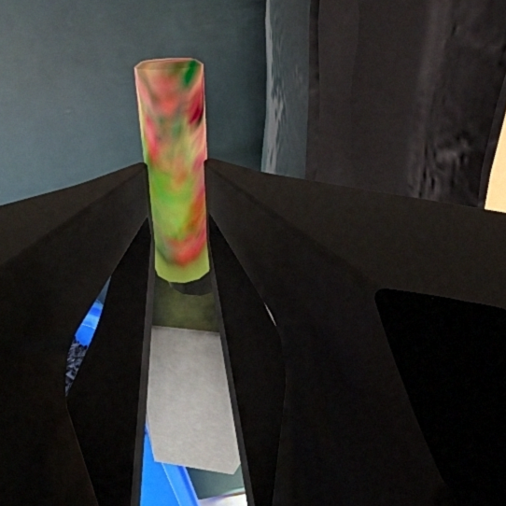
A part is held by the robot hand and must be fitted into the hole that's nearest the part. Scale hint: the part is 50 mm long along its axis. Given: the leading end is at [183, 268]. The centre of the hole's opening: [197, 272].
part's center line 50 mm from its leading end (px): [168, 60]
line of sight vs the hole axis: 50°
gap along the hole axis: 3 mm
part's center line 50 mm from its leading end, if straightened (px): [168, 61]

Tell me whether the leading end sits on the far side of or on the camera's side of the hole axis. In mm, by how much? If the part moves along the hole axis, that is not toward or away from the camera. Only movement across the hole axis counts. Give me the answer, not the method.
camera's side, 2 mm

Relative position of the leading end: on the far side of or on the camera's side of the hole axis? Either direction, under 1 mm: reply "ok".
camera's side

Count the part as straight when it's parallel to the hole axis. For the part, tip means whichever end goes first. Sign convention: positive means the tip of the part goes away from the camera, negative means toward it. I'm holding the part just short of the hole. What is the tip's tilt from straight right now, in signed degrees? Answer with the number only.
-3

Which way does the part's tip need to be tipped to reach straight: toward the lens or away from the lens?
Away from the lens, by 3°.
